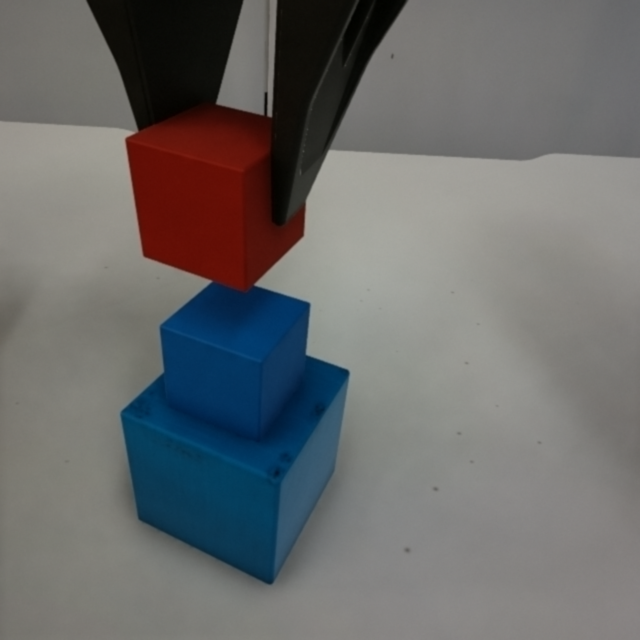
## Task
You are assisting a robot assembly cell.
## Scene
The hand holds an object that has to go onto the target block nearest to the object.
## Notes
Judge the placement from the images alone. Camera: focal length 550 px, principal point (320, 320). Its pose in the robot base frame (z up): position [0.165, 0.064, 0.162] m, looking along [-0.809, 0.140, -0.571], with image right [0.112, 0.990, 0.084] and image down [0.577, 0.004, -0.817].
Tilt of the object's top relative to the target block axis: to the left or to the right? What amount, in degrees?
left, 1.4 degrees
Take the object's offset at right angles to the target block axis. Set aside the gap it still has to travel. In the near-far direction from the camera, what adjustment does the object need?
Move it nearer the camera.
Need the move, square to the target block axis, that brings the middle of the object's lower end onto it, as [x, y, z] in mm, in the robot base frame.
[1.8, 2.8, 0.0]
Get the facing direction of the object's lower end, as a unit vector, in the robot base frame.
[-0.06, 0.02, -1.00]
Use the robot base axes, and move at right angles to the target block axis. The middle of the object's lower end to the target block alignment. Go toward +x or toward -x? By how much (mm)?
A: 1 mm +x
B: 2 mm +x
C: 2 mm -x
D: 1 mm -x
B
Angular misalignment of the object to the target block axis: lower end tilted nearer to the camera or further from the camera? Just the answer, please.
further
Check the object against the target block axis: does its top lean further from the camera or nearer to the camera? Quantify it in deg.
nearer, 3.6 degrees
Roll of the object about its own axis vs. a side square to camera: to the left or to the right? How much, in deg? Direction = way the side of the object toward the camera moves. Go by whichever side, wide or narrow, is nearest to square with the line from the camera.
left, 33.9 degrees
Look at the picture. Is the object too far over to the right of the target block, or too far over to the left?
left
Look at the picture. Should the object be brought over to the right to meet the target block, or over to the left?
right
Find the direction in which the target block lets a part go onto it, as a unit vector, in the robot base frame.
[0.00, 0.00, -1.00]
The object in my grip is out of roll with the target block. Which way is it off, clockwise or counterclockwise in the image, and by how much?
Clockwise, by 1.9°.
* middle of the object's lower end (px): (227, 246)
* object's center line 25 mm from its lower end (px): (223, 148)
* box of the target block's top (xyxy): [157, 273, 312, 361]
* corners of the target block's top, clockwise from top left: (157, 324), (219, 273), (312, 301), (261, 361)
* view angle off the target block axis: 55.5 degrees
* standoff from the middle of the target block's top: 18 mm
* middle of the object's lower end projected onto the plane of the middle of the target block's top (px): (228, 308)
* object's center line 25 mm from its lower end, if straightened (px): (225, 145)
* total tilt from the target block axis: 3.9 degrees
